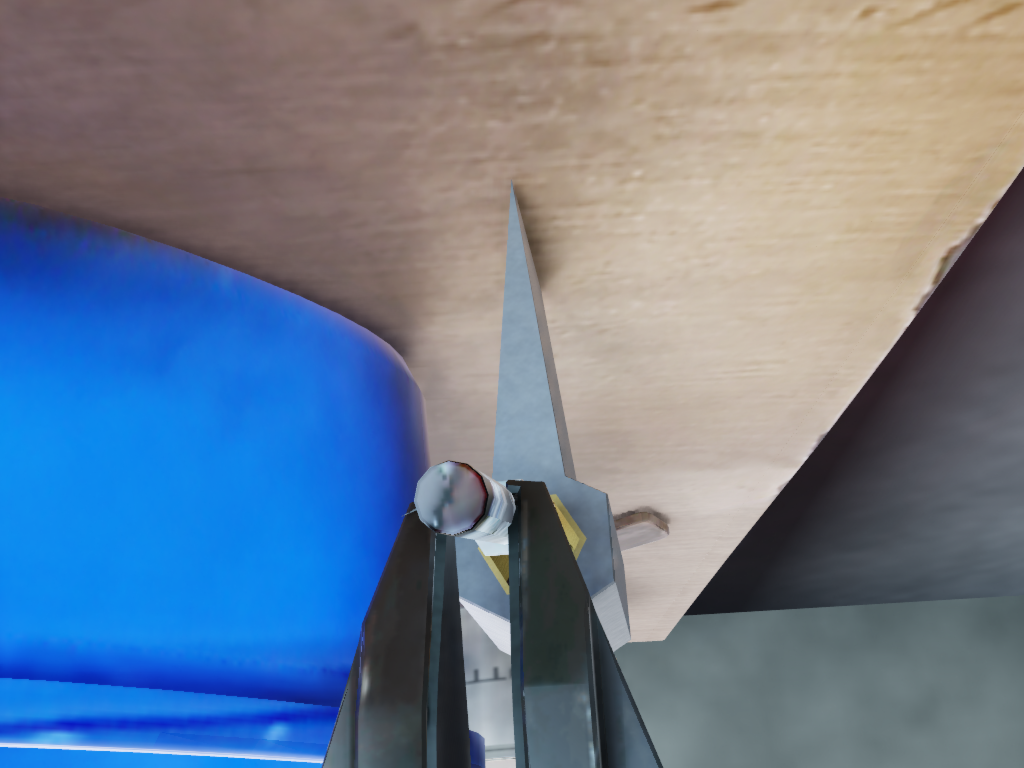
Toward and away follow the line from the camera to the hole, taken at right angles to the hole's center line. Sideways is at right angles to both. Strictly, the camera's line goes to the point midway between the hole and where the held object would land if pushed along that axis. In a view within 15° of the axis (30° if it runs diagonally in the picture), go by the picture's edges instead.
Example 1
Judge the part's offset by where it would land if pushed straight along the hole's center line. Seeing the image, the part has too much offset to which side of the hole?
The left

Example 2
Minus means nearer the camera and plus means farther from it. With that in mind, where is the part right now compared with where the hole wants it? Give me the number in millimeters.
-2 mm

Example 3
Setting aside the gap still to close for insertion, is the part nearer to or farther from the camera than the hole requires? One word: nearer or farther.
nearer

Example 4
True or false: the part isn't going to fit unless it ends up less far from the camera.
False

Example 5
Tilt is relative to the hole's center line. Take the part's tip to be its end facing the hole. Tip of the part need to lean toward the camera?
Yes

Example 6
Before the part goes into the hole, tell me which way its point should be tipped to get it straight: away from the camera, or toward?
Toward
